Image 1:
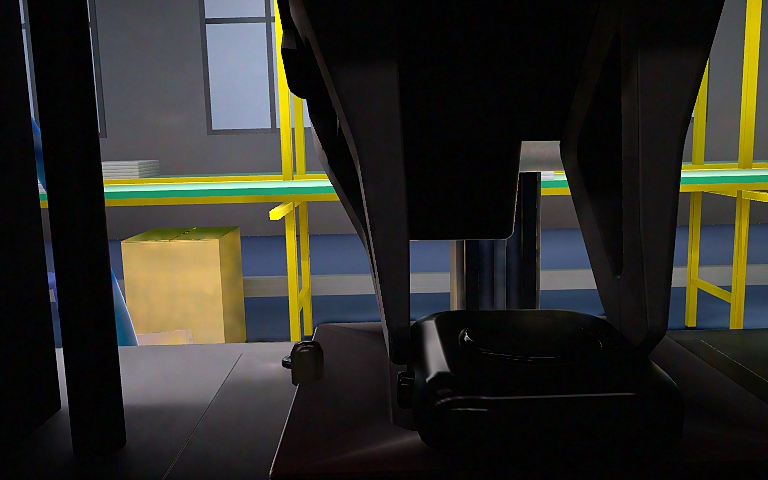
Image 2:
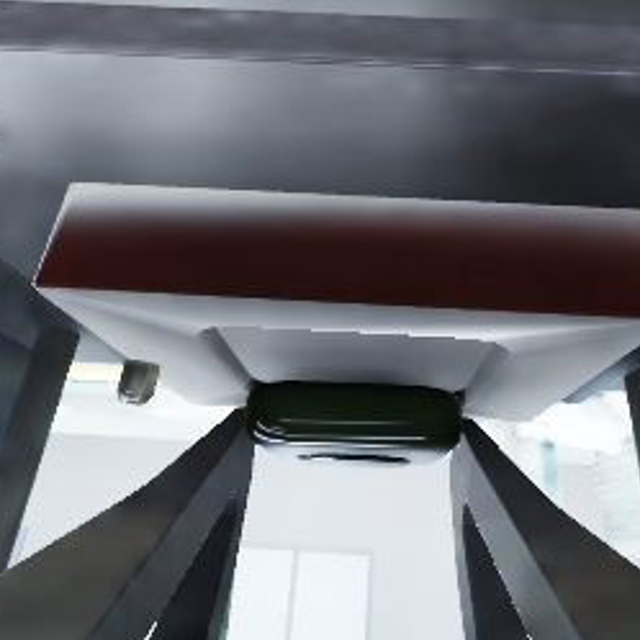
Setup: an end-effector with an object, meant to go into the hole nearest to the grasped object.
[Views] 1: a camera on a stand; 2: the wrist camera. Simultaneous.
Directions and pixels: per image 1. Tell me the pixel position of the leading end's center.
(525, 399)
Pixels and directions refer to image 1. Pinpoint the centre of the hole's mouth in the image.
(506, 371)
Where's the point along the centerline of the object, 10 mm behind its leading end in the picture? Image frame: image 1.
(527, 342)
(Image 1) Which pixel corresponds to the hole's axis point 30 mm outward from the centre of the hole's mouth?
(507, 216)
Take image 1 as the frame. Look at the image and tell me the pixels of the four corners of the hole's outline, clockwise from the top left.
(381, 335), (588, 329), (693, 424), (384, 433)
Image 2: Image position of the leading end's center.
(356, 402)
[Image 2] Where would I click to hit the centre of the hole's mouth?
(355, 376)
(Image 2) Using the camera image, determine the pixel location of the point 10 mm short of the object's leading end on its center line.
(353, 456)
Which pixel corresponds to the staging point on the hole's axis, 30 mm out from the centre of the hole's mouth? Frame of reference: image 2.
(342, 576)
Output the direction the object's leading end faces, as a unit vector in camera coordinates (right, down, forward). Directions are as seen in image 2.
[0.03, -0.88, 0.48]
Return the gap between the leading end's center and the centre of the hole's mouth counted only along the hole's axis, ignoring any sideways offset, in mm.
1.2 mm
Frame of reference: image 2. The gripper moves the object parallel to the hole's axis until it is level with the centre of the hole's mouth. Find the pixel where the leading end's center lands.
(356, 396)
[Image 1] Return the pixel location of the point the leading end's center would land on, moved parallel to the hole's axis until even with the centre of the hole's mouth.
(525, 406)
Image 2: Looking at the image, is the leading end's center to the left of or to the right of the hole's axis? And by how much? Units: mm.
Right, 0.5 mm
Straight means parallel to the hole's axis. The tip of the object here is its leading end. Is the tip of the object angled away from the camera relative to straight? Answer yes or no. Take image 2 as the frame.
no
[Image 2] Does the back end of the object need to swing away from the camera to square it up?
No
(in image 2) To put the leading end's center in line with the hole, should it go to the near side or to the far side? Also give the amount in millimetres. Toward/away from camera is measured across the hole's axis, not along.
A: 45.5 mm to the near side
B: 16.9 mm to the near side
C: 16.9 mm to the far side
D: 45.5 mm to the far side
B
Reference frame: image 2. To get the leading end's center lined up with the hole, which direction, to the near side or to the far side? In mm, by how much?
Near side, 16.9 mm
